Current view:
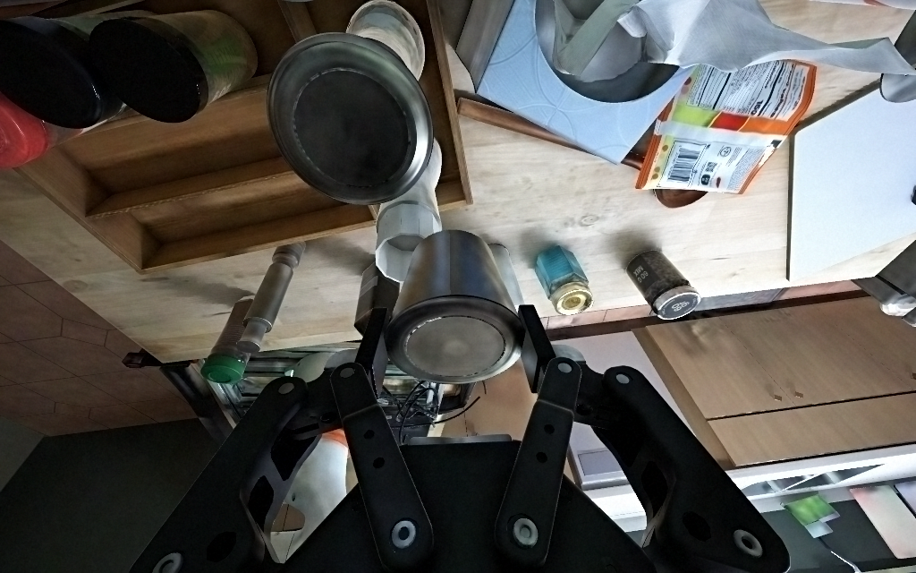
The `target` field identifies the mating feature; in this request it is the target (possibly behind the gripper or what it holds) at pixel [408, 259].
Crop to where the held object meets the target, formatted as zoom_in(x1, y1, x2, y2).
zoom_in(330, 120, 600, 390)
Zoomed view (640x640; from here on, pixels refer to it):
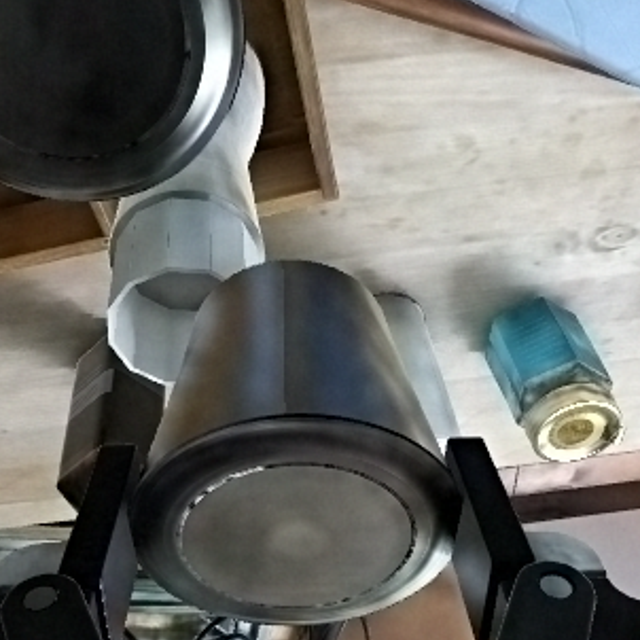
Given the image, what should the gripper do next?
Tilt the held object's tail end 4° right, pivoting on its leading end. Shift the held object 26.8 mm left and 12.0 mm away from the camera. Then slide it straight on.
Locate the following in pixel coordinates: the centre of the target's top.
(185, 331)
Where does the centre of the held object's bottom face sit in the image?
(290, 341)
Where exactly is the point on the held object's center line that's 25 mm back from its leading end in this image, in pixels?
(291, 411)
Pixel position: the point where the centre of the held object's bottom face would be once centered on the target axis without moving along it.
(184, 381)
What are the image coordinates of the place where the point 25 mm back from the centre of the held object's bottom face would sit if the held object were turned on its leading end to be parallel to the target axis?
(298, 413)
